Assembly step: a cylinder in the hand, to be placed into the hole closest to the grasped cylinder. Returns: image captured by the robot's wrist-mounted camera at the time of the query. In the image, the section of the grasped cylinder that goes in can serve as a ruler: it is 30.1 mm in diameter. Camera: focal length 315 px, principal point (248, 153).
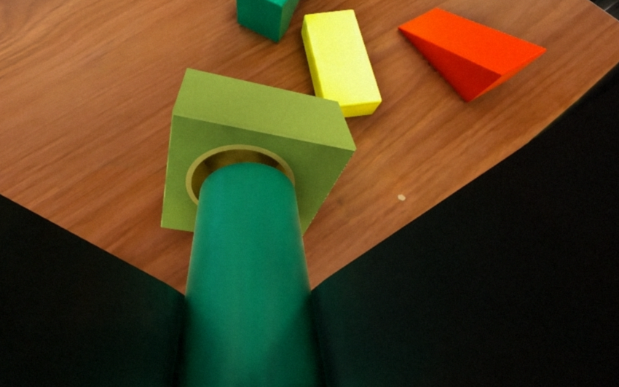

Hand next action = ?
Move the cylinder 2.3 mm to the left and 2.1 mm nearer to the camera. Then slide it straight in.
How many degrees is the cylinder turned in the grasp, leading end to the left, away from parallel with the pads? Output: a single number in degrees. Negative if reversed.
-1
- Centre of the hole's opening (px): (240, 186)
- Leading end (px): (247, 195)
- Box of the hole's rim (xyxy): [191, 149, 289, 217]
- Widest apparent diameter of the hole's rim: 98 px
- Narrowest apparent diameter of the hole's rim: 68 px
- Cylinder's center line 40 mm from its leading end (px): (247, 334)
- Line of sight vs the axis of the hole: 47 deg
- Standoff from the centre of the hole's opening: 1.6 mm
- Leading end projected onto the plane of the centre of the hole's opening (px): (247, 191)
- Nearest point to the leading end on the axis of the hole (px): (240, 190)
